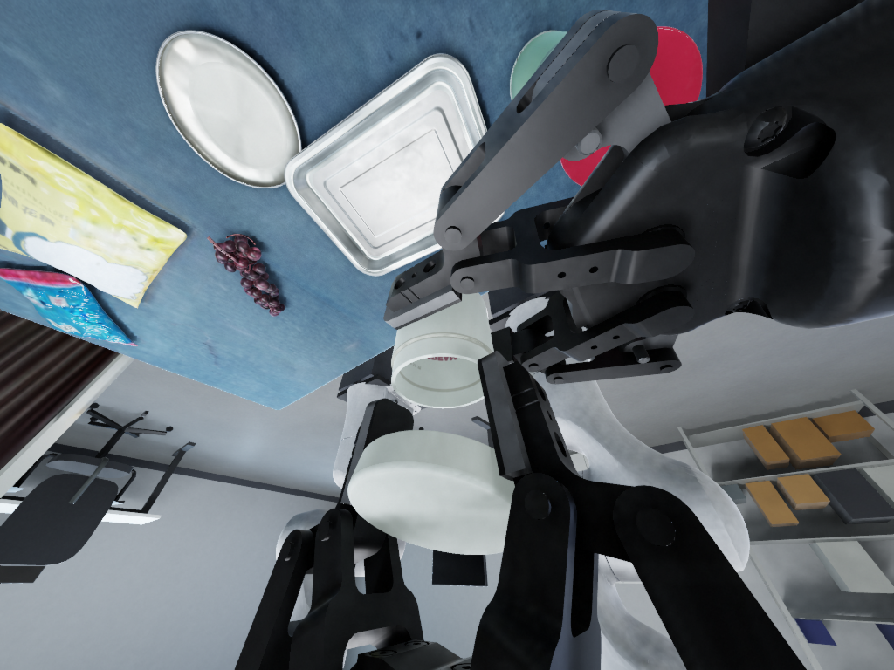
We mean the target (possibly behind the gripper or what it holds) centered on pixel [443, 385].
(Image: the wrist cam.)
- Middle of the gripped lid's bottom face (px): [442, 482]
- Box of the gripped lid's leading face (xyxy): [361, 429, 528, 520]
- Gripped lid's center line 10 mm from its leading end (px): [435, 517]
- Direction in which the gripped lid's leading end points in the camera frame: [0.16, -0.57, 0.80]
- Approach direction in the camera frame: [0.00, -0.75, 0.66]
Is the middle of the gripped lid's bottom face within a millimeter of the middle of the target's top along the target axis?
No
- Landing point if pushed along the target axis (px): [443, 375]
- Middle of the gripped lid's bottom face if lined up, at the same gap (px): [441, 488]
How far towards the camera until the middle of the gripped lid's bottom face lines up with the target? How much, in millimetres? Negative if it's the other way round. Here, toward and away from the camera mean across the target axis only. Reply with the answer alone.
-8
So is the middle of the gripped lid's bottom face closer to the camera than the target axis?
Yes
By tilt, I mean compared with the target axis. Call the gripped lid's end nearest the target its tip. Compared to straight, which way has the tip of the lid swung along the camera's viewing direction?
Away from the camera
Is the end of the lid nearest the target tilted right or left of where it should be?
right
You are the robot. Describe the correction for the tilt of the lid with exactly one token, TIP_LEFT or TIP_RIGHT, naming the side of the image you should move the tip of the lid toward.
TIP_LEFT
